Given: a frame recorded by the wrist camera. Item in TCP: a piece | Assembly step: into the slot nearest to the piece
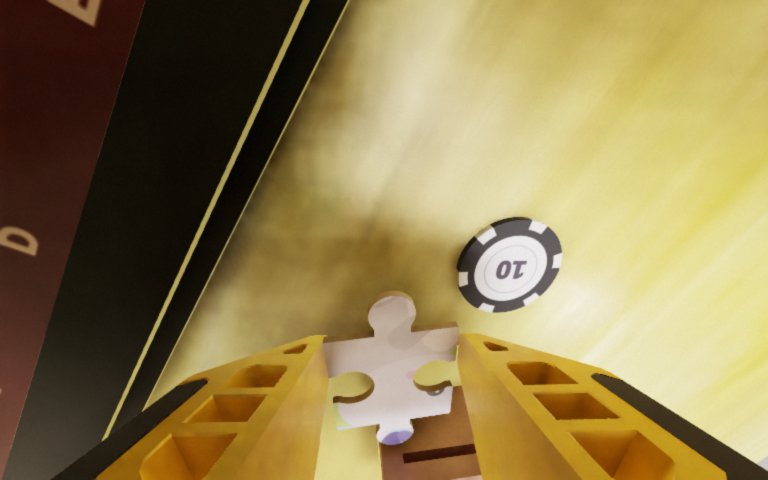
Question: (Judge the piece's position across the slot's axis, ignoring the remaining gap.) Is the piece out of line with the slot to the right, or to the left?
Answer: left
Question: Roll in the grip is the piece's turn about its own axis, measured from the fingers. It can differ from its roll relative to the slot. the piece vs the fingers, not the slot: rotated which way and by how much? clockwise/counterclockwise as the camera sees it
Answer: counterclockwise, 7°
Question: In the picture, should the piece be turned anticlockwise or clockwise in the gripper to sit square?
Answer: clockwise
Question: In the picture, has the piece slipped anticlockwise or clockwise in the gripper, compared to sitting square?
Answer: anticlockwise
